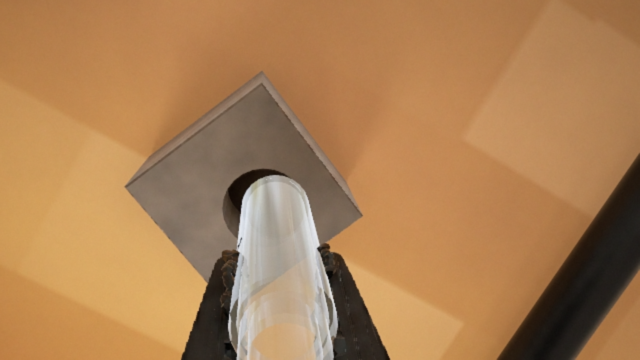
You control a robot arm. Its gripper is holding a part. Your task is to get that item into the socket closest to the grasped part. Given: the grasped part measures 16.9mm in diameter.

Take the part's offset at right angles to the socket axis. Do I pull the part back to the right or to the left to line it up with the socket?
left
